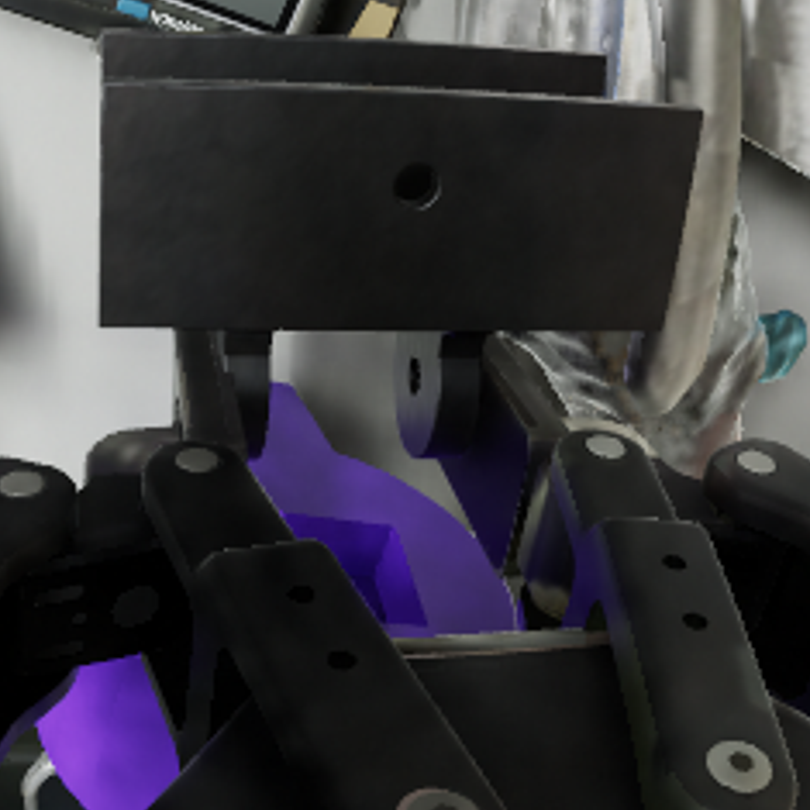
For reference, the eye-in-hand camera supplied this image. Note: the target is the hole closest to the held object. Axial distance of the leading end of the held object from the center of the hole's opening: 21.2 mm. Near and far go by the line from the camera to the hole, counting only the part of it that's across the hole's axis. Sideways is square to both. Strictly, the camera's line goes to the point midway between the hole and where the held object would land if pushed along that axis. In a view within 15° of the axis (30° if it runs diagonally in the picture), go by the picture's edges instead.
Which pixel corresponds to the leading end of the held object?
(328, 447)
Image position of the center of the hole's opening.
(301, 561)
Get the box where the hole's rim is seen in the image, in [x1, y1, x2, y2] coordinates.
[181, 497, 429, 627]
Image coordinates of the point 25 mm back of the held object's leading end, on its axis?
(347, 293)
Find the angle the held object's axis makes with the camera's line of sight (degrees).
59
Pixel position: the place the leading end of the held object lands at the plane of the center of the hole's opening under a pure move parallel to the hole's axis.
(290, 557)
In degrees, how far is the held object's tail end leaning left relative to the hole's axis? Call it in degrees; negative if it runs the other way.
10
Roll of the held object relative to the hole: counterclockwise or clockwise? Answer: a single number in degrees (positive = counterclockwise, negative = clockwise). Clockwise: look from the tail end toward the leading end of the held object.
0
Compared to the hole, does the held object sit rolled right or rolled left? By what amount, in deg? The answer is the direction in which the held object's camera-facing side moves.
0°
